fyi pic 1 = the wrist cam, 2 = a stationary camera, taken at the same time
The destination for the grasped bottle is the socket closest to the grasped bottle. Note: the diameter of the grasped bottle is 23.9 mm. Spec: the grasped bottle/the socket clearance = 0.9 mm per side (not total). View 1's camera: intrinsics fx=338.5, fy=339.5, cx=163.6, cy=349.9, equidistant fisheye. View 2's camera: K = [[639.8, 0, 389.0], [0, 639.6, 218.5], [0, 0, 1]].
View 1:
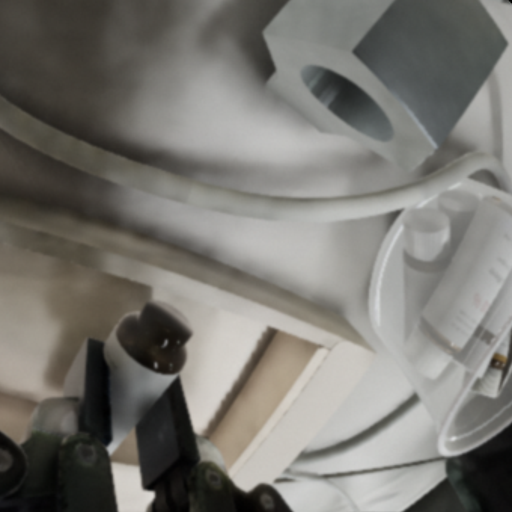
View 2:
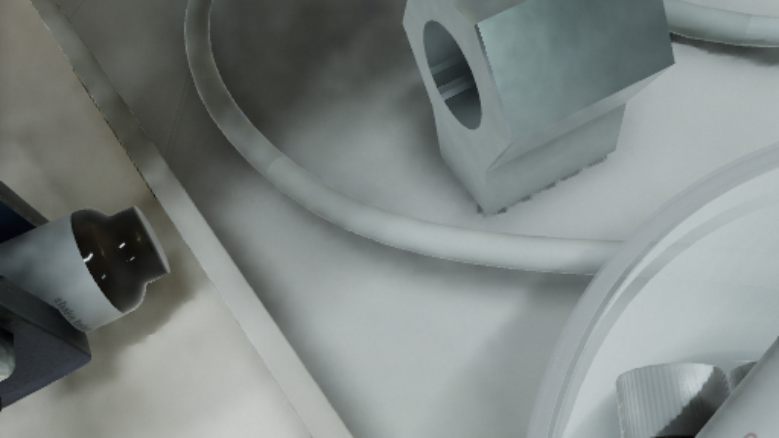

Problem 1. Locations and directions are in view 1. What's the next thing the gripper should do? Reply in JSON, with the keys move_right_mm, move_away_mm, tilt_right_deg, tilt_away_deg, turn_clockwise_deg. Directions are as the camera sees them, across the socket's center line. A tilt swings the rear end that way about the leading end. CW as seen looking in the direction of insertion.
{"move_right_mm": 2.1, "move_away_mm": -5.8, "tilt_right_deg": -1, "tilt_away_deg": 1, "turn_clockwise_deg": 0}
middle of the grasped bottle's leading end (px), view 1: (170, 317)
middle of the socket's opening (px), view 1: (346, 103)
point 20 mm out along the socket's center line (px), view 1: (298, 164)
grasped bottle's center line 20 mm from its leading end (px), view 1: (136, 365)
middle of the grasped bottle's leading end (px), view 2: (151, 239)
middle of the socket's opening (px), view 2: (451, 76)
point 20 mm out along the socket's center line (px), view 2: (370, 114)
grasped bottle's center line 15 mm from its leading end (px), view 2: (83, 271)
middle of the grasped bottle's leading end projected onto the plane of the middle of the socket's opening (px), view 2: (453, 96)
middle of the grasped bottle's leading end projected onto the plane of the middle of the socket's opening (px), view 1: (334, 104)
